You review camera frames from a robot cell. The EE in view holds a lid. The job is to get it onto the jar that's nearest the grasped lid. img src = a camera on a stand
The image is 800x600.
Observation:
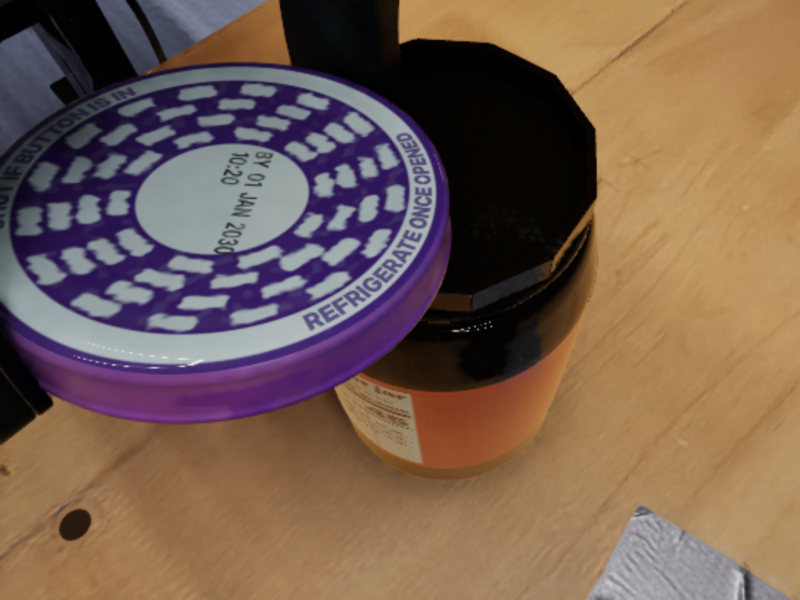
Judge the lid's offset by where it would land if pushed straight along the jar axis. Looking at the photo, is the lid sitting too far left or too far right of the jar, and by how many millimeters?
Too far left, 36.8 mm
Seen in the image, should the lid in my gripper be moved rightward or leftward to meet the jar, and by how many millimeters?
Rightward, 36.8 mm
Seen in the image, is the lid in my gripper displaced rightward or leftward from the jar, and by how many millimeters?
Leftward, 36.8 mm
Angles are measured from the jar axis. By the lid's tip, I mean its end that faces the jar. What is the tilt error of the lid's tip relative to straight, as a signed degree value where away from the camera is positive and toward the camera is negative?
-12°
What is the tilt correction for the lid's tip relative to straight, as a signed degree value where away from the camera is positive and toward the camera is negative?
+12°
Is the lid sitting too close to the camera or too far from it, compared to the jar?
Too close
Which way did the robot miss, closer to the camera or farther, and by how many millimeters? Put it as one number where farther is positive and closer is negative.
-16.0 mm
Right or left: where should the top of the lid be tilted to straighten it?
left
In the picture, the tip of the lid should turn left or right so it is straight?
right
